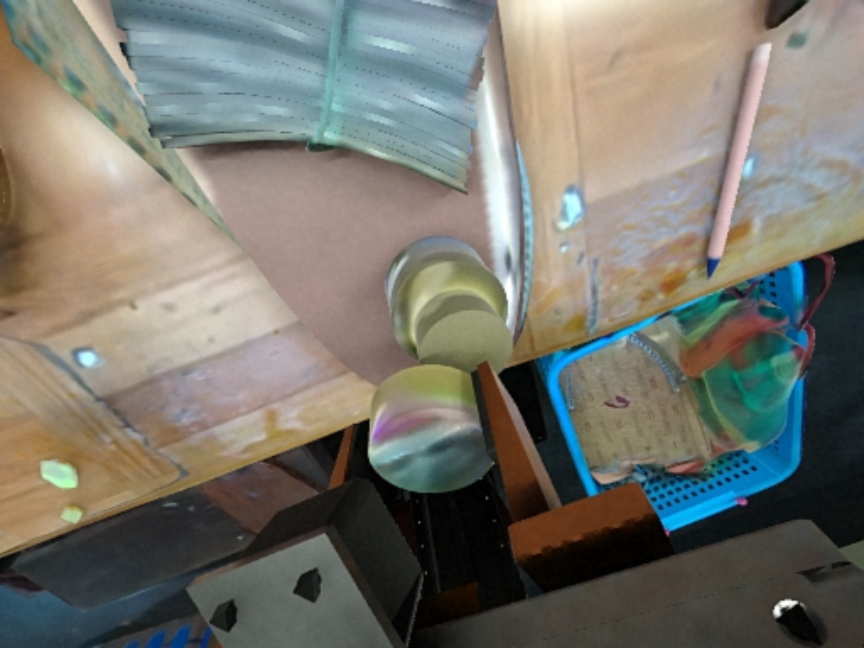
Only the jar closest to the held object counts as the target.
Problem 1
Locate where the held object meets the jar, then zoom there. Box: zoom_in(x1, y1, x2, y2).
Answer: zoom_in(290, 290, 550, 550)
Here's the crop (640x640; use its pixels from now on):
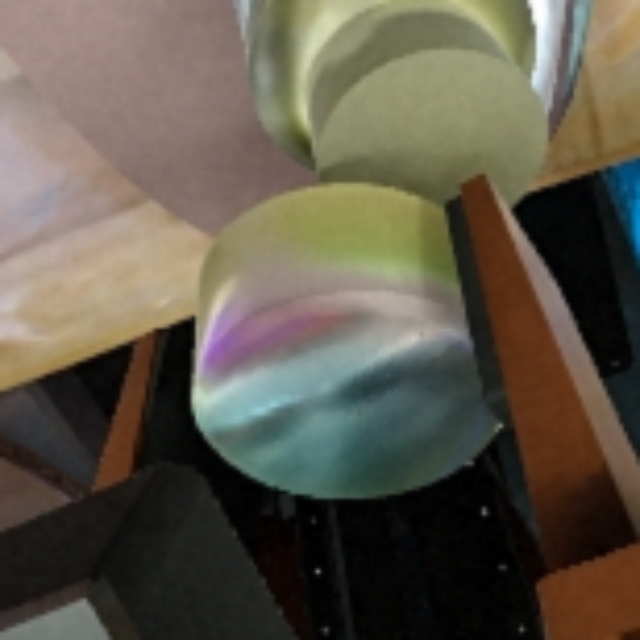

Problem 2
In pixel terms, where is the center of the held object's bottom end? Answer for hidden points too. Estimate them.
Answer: x=345, y=294

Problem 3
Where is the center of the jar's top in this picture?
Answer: x=434, y=152

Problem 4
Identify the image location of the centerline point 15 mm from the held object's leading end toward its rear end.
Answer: x=352, y=370

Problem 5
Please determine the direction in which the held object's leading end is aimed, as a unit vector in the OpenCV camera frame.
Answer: [-0.08, -0.56, 0.82]

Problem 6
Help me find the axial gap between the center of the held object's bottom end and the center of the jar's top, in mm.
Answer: 8.1

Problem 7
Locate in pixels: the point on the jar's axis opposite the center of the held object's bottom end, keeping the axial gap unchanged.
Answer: x=446, y=179

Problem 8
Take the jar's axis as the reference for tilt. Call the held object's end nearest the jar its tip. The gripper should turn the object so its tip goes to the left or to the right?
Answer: So the tip goes to the left.

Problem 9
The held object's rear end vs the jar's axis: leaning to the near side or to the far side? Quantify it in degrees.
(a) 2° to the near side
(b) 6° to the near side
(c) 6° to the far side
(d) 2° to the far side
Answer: c

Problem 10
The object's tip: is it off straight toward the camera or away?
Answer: Toward, by 6°.

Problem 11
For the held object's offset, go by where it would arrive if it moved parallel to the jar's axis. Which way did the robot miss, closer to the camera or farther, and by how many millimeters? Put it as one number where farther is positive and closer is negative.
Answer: +15.9 mm

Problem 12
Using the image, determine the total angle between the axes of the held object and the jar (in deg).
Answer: 8
